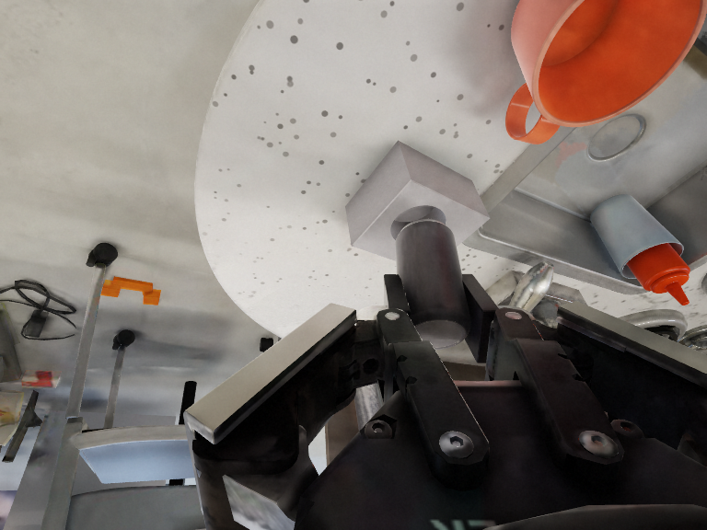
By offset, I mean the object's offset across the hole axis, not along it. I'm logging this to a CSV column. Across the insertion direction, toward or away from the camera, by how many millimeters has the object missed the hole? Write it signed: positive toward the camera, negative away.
15.0
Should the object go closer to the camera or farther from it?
Farther
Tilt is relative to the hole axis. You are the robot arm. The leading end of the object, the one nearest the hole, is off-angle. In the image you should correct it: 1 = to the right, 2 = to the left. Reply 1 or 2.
2
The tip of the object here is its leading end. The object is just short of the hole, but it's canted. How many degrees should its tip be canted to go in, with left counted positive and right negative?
+7°
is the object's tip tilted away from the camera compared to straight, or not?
yes
